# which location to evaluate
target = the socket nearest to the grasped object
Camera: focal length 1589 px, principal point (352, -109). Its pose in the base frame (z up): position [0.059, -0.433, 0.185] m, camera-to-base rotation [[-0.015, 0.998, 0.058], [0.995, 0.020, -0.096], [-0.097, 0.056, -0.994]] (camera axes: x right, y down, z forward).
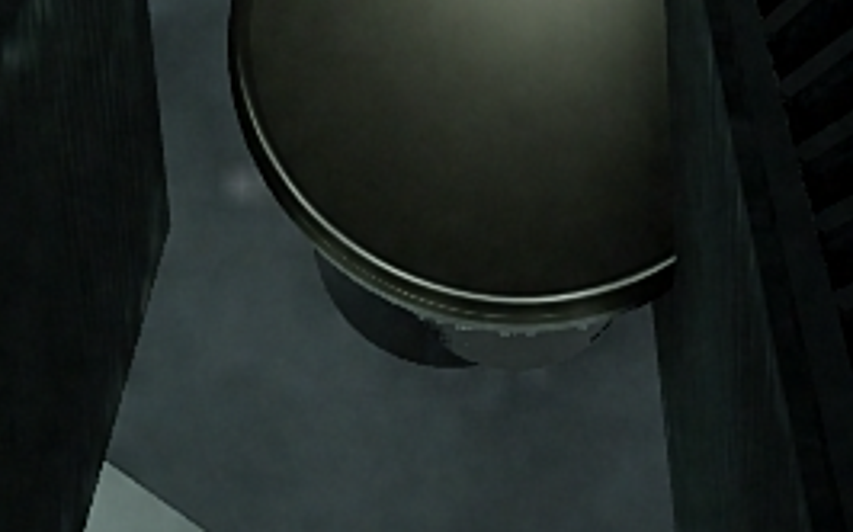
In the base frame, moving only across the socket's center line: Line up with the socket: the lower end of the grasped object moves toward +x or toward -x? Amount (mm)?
+x, 1.7 mm

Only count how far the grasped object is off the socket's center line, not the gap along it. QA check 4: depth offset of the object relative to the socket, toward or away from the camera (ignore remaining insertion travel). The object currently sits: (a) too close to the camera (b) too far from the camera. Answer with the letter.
a

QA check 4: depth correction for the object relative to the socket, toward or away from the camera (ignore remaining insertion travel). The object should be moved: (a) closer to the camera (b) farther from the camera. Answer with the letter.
b

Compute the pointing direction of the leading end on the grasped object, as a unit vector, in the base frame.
[0.42, 0.01, -0.91]

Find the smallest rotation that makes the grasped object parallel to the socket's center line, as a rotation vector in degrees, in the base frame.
[-1, 25, 0]

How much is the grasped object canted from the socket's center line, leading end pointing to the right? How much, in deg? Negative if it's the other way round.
+1.8

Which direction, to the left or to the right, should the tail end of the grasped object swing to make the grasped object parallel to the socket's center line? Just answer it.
right

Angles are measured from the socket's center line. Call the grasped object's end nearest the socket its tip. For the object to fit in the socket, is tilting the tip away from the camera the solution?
No

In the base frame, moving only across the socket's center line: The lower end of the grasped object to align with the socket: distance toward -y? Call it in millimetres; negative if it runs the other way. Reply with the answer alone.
+5.8

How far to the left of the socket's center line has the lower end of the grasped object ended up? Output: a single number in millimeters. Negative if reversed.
-5.7

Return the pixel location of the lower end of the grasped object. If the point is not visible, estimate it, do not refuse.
(513, 248)

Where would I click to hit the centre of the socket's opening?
(446, 235)

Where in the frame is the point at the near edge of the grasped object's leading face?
(521, 131)

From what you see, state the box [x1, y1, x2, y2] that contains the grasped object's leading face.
[395, 131, 633, 371]

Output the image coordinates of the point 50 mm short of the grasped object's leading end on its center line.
(513, 99)

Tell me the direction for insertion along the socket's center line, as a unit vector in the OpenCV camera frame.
[0.10, -0.06, 0.99]

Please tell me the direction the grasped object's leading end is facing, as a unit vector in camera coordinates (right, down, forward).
[0.09, 0.37, 0.93]

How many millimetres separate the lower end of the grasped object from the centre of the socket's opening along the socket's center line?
9.1 mm

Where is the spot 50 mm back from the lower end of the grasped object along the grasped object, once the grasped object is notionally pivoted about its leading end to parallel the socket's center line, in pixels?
(515, 520)

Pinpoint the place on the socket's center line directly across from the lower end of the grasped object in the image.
(442, 265)

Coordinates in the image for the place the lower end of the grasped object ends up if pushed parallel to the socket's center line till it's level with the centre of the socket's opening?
(512, 219)
